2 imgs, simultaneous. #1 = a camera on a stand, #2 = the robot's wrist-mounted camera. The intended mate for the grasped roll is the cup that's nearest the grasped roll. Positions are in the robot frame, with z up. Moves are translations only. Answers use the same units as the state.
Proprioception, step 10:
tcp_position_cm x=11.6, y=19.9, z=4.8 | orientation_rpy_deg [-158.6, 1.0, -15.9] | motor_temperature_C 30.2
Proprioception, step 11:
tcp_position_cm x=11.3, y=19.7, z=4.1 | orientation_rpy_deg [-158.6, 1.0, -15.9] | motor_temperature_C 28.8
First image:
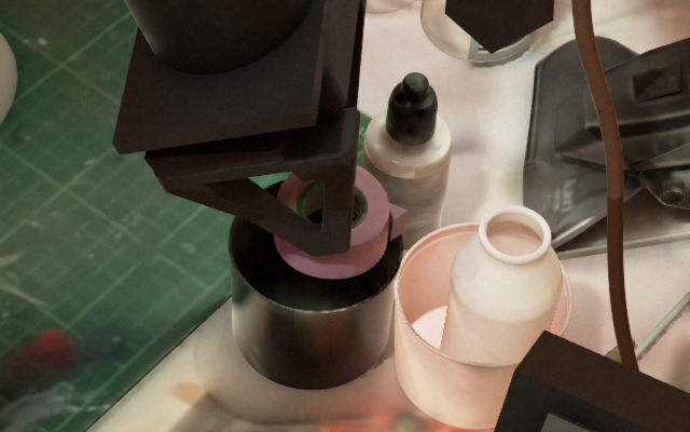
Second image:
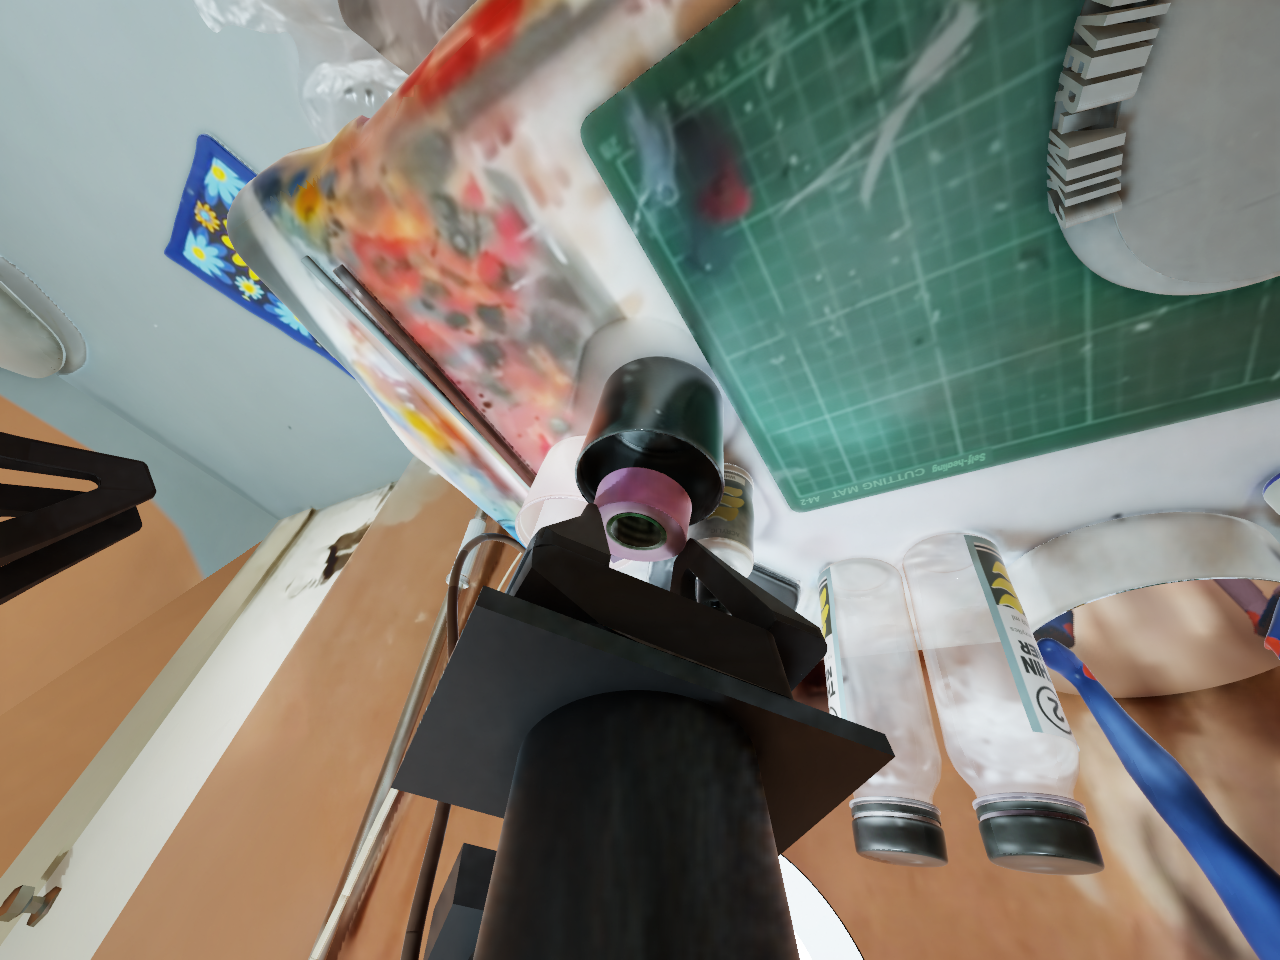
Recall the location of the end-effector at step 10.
x=11.6, y=19.9, z=4.8
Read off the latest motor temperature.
28.8 C
